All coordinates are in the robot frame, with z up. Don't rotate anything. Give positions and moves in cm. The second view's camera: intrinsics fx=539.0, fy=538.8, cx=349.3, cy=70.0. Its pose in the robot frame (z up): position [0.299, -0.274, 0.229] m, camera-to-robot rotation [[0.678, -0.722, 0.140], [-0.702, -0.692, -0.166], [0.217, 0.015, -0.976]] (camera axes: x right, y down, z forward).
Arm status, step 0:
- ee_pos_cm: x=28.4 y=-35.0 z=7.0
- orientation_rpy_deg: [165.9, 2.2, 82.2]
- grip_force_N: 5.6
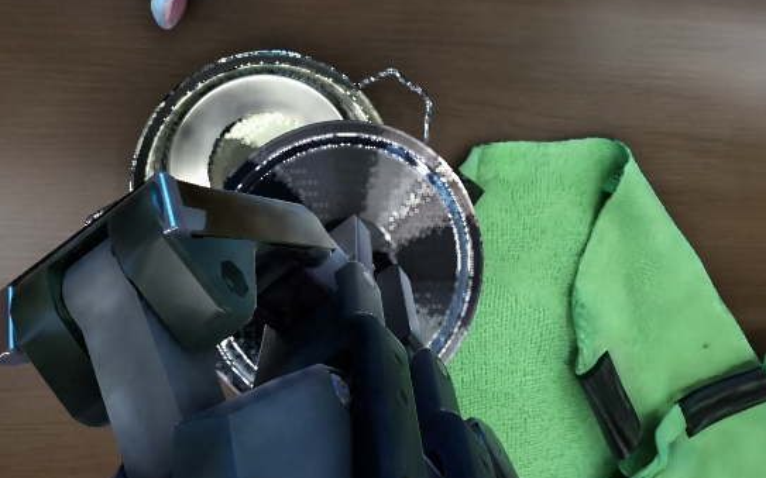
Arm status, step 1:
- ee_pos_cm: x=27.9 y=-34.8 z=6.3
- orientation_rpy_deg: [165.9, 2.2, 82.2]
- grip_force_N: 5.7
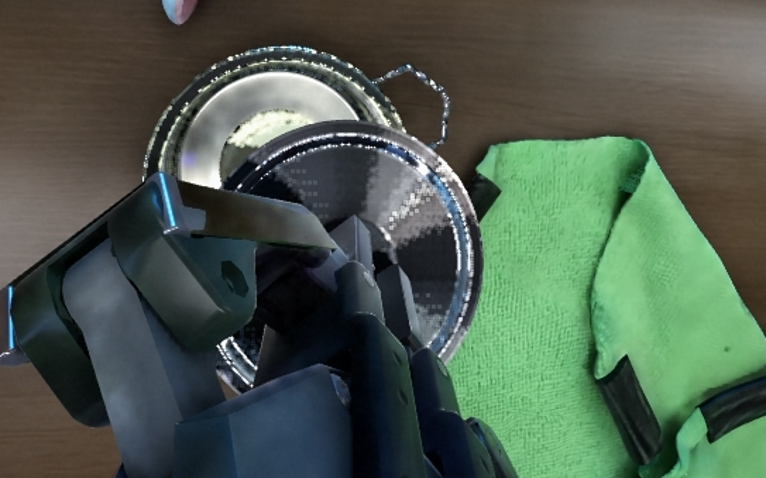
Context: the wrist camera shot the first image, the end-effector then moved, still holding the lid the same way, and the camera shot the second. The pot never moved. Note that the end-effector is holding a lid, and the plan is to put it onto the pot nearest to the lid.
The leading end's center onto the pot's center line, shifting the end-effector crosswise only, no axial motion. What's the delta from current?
x=0.6 y=2.9 z=0.0
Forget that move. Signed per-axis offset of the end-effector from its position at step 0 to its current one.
x=-0.5 y=0.2 z=-0.7
